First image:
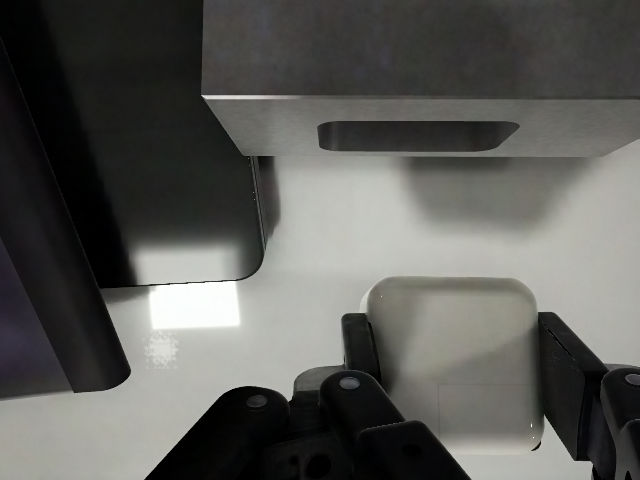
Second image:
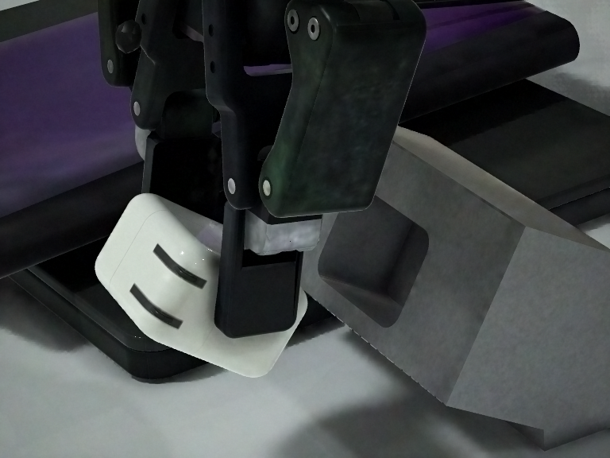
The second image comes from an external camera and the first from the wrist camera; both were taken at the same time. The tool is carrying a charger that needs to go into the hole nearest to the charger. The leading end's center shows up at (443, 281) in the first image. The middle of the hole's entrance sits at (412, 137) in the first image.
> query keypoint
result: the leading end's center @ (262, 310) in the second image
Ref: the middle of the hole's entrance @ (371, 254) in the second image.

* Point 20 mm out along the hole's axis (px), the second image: (317, 239)
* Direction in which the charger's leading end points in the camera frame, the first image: [0.01, -0.98, 0.20]

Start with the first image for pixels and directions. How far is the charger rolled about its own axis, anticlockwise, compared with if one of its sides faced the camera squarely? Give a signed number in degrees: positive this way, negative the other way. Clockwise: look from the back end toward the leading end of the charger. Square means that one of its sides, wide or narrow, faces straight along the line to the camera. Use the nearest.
-14
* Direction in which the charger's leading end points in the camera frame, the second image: [0.74, 0.34, 0.58]
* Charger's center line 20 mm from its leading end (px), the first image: (445, 353)
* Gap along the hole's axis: 35.5 mm

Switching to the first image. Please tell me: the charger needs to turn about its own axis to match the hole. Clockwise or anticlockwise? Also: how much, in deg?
4 degrees anticlockwise

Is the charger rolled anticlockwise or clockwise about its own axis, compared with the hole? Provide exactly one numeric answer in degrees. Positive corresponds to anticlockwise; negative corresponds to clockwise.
-4

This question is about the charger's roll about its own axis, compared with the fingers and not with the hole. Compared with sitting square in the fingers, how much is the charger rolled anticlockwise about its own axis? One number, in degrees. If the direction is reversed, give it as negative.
-3

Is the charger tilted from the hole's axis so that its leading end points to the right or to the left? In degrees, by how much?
1 degree left
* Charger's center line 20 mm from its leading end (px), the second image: (207, 287)
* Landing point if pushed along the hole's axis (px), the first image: (442, 156)
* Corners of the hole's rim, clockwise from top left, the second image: (352, 179), (434, 236), (391, 334), (312, 272)
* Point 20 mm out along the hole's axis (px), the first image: (412, 217)

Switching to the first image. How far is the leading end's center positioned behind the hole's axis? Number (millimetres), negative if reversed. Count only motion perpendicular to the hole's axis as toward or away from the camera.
+23.1

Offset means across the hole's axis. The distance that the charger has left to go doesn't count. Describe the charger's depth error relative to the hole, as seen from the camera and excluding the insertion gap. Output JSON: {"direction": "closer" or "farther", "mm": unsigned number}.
{"direction": "farther", "mm": 23.1}
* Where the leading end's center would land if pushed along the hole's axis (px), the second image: (361, 336)

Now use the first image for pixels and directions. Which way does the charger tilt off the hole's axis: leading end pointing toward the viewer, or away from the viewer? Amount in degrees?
7 degrees away

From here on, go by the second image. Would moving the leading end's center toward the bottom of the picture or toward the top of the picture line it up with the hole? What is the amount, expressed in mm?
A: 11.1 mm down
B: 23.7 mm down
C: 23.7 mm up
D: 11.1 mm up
C
